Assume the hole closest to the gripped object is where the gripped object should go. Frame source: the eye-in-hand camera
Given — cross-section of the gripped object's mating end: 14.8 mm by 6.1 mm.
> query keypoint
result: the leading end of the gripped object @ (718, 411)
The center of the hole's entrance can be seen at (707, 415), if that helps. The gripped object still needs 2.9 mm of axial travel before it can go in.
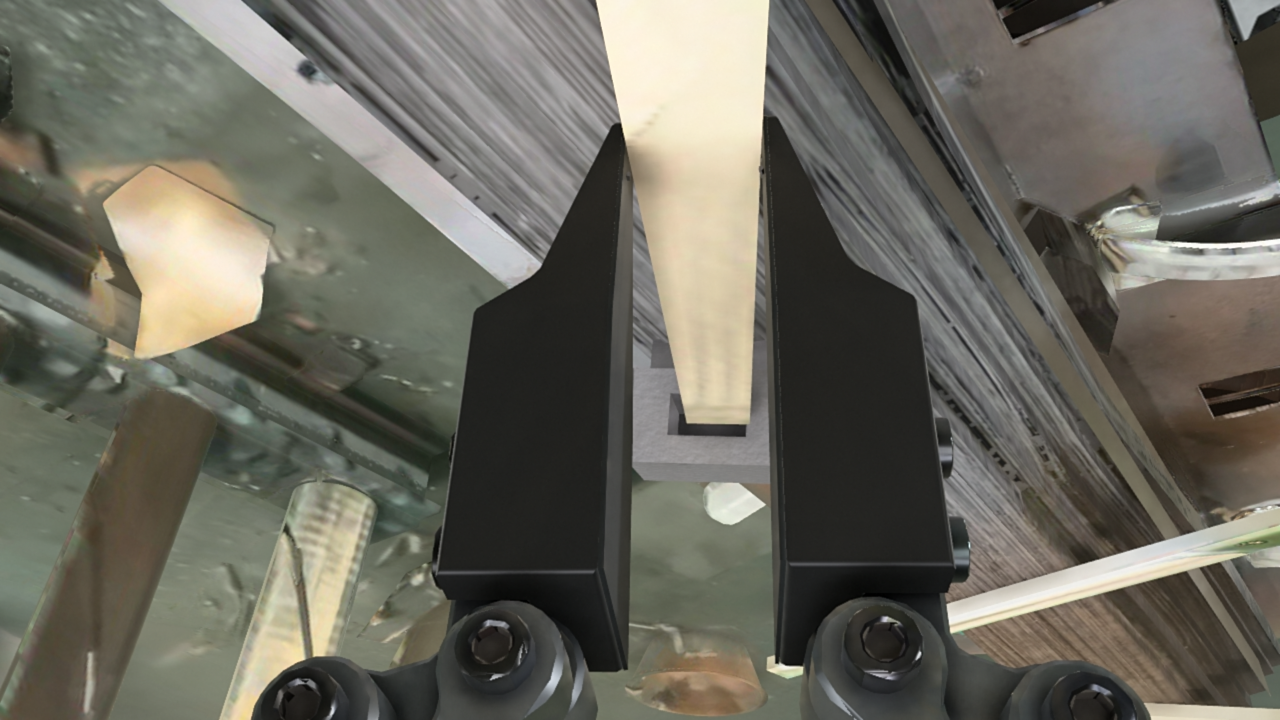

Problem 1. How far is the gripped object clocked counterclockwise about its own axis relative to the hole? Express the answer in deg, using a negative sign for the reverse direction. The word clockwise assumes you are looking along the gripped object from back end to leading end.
1
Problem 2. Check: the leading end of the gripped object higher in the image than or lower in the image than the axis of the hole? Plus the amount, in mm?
0.3 mm higher
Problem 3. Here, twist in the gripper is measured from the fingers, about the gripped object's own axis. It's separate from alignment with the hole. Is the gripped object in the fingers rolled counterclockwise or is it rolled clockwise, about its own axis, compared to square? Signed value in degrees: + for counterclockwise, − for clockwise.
-1
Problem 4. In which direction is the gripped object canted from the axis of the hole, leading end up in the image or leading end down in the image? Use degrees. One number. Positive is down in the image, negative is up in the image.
3
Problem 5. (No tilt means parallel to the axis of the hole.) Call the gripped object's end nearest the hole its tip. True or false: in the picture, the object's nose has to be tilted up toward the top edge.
True
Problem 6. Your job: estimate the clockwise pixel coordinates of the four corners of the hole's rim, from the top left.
(668, 393), (748, 394), (747, 437), (667, 435)
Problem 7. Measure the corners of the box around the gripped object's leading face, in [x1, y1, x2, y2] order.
[687, 398, 750, 424]
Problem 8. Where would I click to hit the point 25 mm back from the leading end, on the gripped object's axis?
(717, 384)
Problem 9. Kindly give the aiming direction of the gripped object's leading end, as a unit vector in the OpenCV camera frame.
[0.08, 0.27, 0.96]
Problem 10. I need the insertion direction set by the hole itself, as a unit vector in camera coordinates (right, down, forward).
[0.11, 0.23, 0.97]
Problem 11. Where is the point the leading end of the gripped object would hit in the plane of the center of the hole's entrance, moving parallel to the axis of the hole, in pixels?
(719, 413)
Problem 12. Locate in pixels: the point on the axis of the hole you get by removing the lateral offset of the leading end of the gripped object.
(707, 412)
